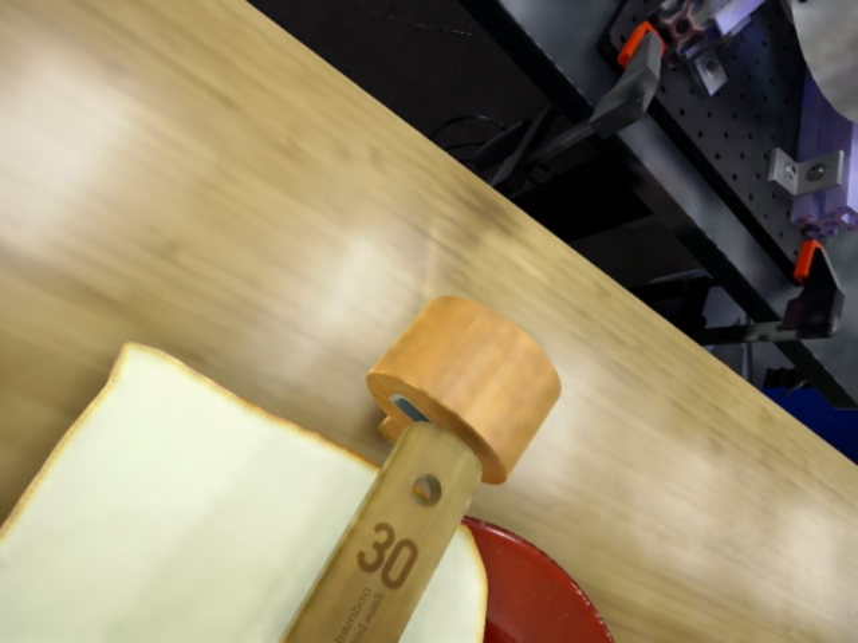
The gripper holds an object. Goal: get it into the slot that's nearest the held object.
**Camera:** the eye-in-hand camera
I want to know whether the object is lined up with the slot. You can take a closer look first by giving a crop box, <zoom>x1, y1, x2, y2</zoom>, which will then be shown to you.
<zoom>250, 273, 620, 643</zoom>
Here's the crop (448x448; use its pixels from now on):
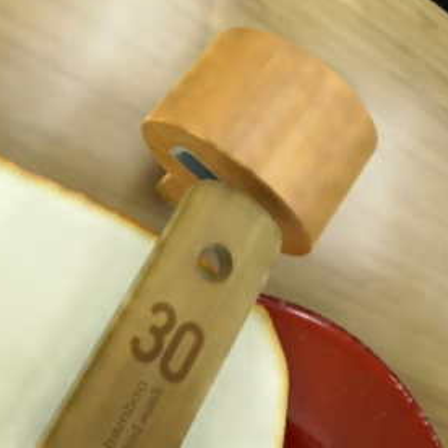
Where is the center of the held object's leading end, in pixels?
[245, 197]
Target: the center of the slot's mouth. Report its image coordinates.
[221, 190]
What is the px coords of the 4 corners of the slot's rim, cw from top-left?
[172, 155], [186, 150], [272, 226], [252, 227]
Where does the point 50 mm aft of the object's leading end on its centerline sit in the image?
[118, 417]
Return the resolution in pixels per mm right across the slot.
3.9
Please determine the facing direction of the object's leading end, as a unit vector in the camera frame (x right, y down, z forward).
[0.50, -0.72, 0.48]
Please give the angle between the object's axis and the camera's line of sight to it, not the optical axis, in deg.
71 deg
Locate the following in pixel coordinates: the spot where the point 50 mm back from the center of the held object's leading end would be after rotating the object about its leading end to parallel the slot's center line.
[98, 399]
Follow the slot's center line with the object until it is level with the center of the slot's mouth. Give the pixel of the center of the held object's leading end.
[251, 188]
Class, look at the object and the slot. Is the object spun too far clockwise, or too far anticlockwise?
anticlockwise
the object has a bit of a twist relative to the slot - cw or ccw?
ccw
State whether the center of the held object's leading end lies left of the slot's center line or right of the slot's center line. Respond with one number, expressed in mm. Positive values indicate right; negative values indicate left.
5.6
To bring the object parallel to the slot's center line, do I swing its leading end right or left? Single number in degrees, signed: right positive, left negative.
6
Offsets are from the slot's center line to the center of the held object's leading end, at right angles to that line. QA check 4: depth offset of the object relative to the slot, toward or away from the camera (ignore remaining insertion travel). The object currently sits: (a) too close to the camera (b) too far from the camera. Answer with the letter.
a
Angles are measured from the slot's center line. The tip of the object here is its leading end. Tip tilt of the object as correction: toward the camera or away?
As correction, the tip should be tilted 4° toward the camera.
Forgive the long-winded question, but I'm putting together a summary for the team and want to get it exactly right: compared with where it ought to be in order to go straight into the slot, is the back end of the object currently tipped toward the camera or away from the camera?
Toward
